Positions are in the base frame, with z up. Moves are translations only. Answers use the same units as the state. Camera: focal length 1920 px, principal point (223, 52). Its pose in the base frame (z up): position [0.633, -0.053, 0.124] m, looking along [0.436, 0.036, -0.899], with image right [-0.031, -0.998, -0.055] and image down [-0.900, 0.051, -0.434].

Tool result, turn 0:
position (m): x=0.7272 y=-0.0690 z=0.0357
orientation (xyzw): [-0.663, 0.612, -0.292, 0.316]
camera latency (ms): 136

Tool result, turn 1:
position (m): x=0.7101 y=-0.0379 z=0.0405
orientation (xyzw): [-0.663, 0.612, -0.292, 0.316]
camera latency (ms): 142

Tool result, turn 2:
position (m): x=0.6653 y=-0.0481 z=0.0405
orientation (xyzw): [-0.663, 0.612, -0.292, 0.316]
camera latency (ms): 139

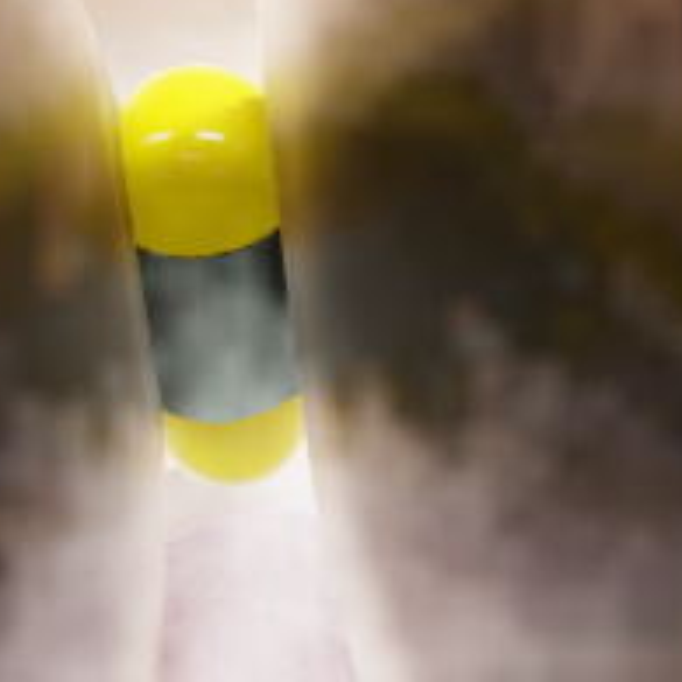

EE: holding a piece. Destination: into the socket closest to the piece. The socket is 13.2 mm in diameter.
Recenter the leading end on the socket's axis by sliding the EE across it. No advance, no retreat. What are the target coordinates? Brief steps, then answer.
Now at x=0.6653 y=-0.0481 z=0.0405
Move by x=-0.0027 y=-0.0005 z=0.0019
x: 0.6653 - 0.0027 = 0.6626
y: -0.0481 - 0.0005 = -0.0486
z: 0.0405 + 0.0019 = 0.0424
So: x=0.6626 y=-0.0486 z=0.0424
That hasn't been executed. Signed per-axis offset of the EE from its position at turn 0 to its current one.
x=-0.0619 y=0.0209 z=0.0048
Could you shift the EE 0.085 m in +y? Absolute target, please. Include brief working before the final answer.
Now at x=0.6653 y=-0.0481 z=0.0405
Move by x=0.0000 y=0.0850 z=0.0000
x: 0.6653 + 0.0000 = 0.6653
y: -0.0481 + 0.0850 = 0.0369
z: 0.0405 + 0.0000 = 0.0405
So: x=0.6653 y=0.0369 z=0.0405
